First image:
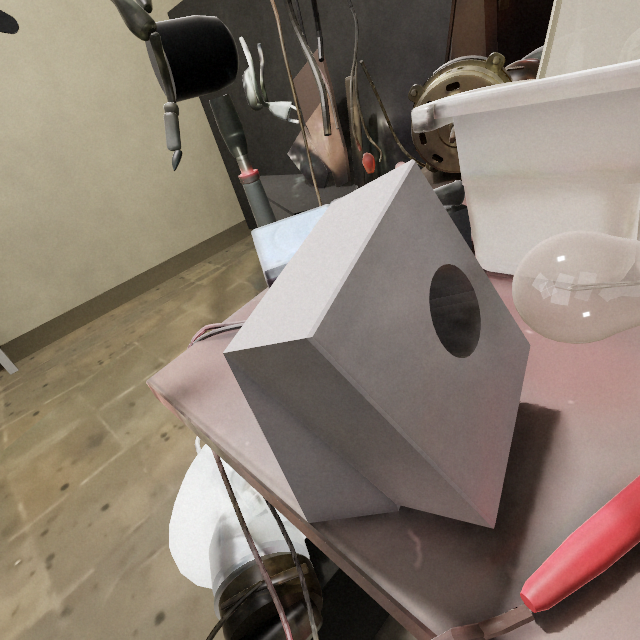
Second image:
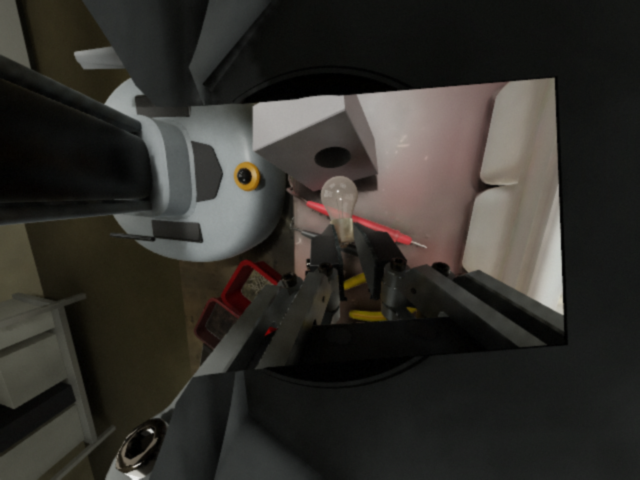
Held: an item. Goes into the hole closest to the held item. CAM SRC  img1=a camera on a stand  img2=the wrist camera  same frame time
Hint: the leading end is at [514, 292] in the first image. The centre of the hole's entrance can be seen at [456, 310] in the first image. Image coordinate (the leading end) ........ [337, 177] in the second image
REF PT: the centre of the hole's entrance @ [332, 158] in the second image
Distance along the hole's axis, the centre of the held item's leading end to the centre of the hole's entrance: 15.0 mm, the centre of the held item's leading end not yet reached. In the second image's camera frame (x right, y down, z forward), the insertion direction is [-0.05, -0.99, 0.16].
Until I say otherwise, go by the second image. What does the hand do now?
Tilt the item's back end 8° toward the camera, pivoting on its leading end. Shift the item 2.4 mm left and 1.1 mm away from the camera. Then guide it straight in.
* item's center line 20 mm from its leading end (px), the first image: [615, 284]
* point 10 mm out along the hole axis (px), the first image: [493, 304]
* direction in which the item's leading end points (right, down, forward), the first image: [-0.72, 0.03, 0.70]
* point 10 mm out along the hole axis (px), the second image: [333, 171]
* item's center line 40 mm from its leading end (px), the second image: [342, 235]
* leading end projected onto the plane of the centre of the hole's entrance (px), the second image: [335, 157]
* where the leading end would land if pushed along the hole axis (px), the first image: [459, 303]
